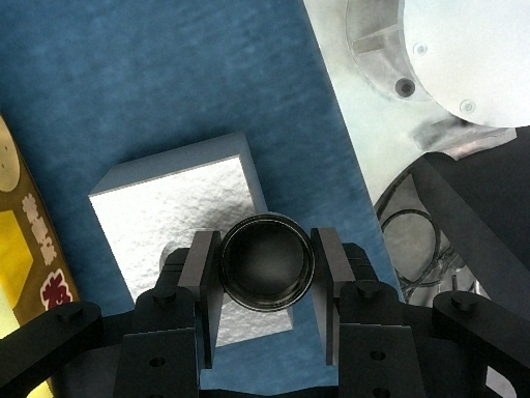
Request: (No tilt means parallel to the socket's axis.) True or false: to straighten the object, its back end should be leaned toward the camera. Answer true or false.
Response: false

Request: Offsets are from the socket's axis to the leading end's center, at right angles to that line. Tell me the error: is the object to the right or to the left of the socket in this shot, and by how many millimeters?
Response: To the right, 18.2 millimeters

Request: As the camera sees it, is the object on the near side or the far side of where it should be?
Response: the near side

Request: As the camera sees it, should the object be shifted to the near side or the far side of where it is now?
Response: the far side
